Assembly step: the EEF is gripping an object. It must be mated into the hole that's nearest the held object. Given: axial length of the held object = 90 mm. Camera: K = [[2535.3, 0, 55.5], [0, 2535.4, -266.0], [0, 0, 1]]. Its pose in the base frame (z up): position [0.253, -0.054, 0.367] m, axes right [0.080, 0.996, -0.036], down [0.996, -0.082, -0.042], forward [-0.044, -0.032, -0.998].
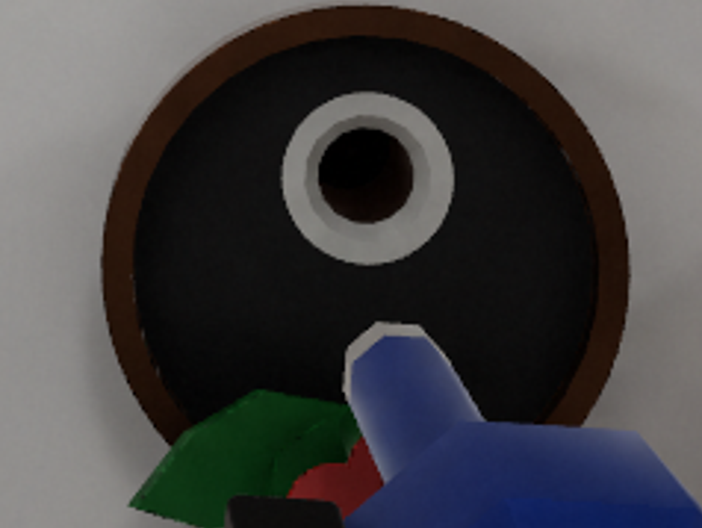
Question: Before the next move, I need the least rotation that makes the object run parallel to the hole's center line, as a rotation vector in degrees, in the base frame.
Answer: [3, -6, 0]
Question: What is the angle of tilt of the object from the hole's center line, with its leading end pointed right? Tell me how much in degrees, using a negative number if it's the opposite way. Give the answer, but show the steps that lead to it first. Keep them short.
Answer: Leading end at x=389, y=364
30 mm back along its center line: x=443, y=467
If it were straight, that would be at x=422, y=433
The difference has a component of 21.8 px right
At about 11.27 px/mm, that's 21.8 / 11.27 = 1.9 mm
Its back end leans asin(1.9 / 30) = 4° that way, so its leading end points left
Answer: -4
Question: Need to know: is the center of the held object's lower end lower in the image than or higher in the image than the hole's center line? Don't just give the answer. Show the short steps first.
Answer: Leading end at x=389, y=364, hole at x=367, y=178
Gap along the axis ≈ 70.3 mm
Pushed straight in, it lands at x=337, y=251
Its miss has a component of 73.2 px toward the bottom of the picture
Scale that way ≈ 7.83 px/mm
Offset = 73.2 / 7.83 = 9.3 mm
Answer: Lower
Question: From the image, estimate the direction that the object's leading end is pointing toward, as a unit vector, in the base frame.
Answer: [-0.11, -0.06, -0.99]
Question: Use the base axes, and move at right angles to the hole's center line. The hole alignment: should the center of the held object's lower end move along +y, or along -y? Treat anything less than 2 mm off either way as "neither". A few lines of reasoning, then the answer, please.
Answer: Move right ≈ 3.9 mm, along [0.08, 1.00, 0.00]
Move toward the bottom of the picture ≈ -9.4 mm, along [1.00, -0.08, 0.00]
y: 3.9 × 1.0 + -9.4 × -0.08 = 4.7 mm
Answer: +y
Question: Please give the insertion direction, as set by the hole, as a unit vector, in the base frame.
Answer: [0.00, 0.00, -1.00]
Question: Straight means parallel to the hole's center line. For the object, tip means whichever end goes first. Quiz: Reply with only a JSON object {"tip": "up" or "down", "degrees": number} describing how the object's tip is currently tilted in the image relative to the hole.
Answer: {"tip": "up", "degrees": 6}
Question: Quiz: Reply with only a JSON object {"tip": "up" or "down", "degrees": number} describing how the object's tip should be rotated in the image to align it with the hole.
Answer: {"tip": "down", "degrees": 6}
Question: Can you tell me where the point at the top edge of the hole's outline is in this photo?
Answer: x=367, y=119
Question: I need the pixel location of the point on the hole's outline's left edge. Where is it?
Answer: x=308, y=178
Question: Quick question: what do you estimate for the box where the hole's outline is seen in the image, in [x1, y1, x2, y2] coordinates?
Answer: [309, 119, 426, 236]
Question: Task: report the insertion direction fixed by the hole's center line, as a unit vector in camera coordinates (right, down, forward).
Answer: [0.04, 0.04, 1.00]
